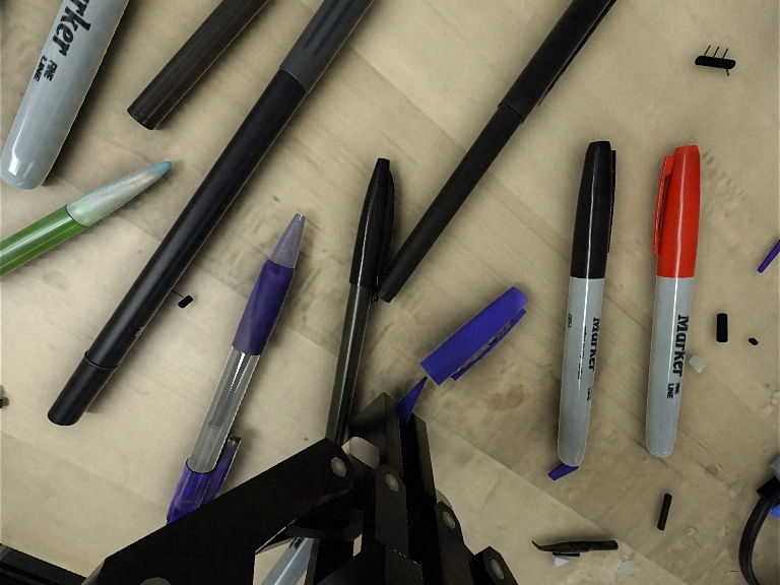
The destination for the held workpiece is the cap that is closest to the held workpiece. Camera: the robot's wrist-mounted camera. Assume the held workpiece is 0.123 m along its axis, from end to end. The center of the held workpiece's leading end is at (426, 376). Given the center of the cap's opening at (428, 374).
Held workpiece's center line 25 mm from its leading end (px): (389, 429)
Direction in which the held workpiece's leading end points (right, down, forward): [0.60, -0.79, 0.13]
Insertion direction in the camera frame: [0.76, -0.65, 0.07]
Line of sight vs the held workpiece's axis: 89°
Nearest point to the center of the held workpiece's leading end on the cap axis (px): (426, 376)
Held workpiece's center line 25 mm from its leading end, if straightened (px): (378, 418)
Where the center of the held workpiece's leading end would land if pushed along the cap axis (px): (428, 374)
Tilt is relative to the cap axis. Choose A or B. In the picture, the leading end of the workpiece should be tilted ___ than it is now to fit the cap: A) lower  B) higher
A
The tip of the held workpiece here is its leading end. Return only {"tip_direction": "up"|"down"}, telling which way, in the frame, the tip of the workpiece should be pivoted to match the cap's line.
{"tip_direction": "down"}
